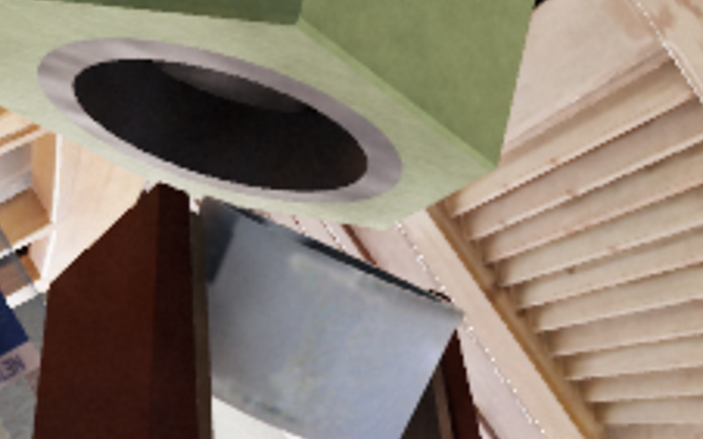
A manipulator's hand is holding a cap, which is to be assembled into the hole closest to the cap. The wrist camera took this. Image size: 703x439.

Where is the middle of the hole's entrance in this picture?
(220, 133)

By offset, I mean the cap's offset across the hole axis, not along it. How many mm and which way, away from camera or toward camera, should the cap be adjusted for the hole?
1.6 mm toward the camera.

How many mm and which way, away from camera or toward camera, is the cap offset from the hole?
1.6 mm away from the camera.

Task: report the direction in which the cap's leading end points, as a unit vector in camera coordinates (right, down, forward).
[0.40, -0.90, -0.14]

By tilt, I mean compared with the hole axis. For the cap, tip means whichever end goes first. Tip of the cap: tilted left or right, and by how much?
Right by 9.2°

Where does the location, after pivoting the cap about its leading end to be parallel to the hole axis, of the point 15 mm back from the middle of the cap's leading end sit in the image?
(302, 385)

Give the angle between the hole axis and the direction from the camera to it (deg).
70.5°

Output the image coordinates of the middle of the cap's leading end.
(335, 253)

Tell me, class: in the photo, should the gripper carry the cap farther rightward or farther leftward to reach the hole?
It should carry it farther leftward.

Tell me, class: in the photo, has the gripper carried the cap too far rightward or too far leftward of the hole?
It has carried it too far rightward.

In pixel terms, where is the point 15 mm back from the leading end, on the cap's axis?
(279, 376)

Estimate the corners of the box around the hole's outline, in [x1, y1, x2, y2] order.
[73, 58, 367, 192]

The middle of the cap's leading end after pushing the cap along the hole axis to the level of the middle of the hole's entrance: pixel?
(354, 174)

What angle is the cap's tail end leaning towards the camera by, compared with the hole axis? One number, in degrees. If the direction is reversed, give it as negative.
-17.6
